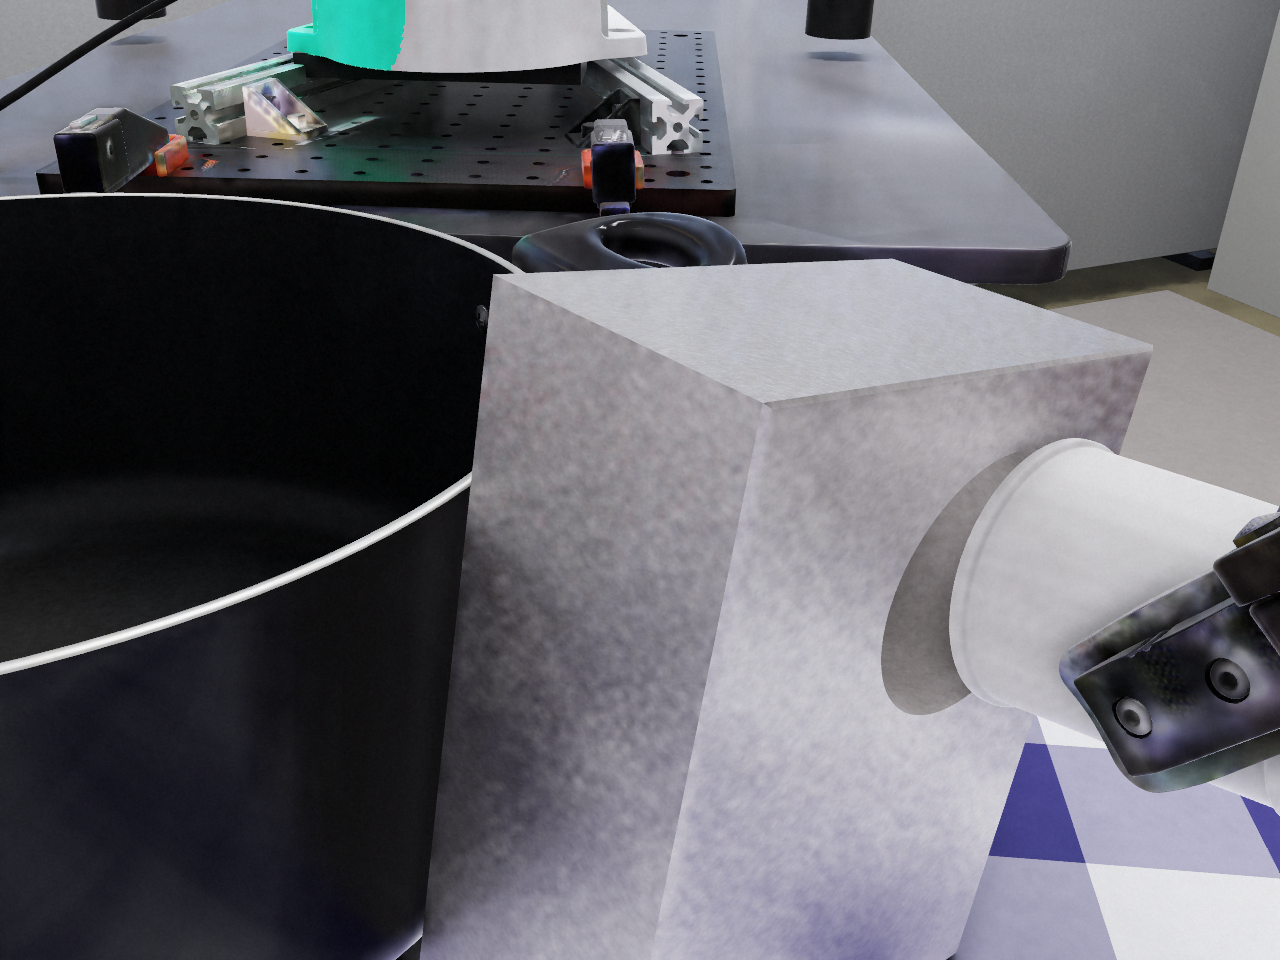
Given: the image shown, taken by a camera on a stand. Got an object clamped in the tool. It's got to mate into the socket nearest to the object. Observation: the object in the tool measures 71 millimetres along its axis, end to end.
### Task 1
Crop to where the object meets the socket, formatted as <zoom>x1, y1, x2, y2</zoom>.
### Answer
<zoom>680, 290, 1280, 890</zoom>
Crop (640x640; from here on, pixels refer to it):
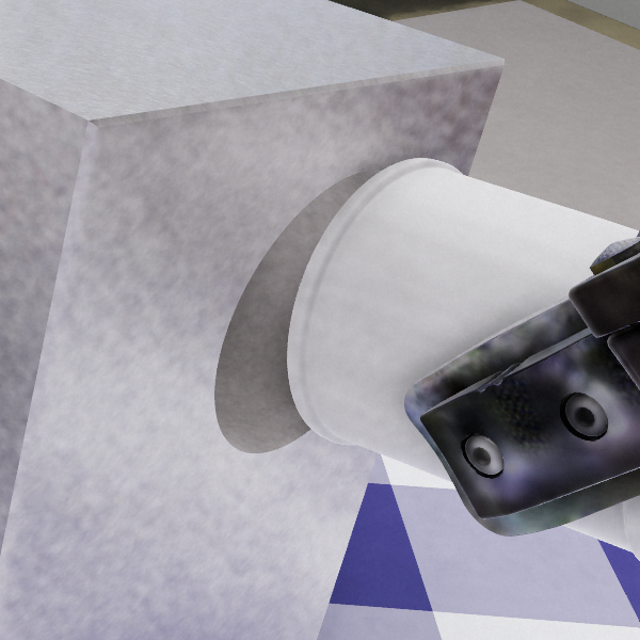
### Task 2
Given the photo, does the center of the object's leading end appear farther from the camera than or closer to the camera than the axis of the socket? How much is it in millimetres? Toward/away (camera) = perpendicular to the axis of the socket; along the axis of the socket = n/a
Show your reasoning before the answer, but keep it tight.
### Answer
Leading end at (385, 300), socket at (321, 314)
Gap along the axis ≈ 5.2 mm
Pushed straight in, it lands at (355, 286)
Its miss has a component of 16.8 px farther from the camera
Scale that way ≈ 2.94 px/mm
Offset = 16.8 / 2.94 = 5.7 mm
=> Farther, 5.7 mm
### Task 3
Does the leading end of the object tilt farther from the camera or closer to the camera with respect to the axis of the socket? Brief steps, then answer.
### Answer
Leading end at (385, 300)
10 mm back along its center line: (444, 322)
If it were straight, that would be at (444, 330)
The difference has a component of 3.0 px closer to the camera
At about 2.65 px/mm, that's 3.0 / 2.65 = 1.1 mm
Its back end leans asin(1.1 / 10) = 6° that way, so its leading end points farther from the camera
=> Farther
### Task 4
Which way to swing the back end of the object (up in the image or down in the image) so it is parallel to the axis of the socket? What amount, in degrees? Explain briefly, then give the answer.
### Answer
Leading end at (385, 300)
10 mm back along its center line: (444, 322)
If it were straight, that would be at (444, 330)
The difference has a component of 7.1 px up in the image
At about 6.96 px/mm, that's 7.1 / 6.96 = 1.0 mm
Its back end leans asin(1.0 / 10) = 6° that way, so its leading end points down in the image
=> Down, 6 degrees
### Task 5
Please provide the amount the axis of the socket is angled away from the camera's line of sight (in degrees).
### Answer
64 degrees
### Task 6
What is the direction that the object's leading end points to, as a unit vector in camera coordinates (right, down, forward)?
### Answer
[-0.61, -0.26, 0.75]
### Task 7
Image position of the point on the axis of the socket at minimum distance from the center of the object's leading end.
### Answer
(350, 330)
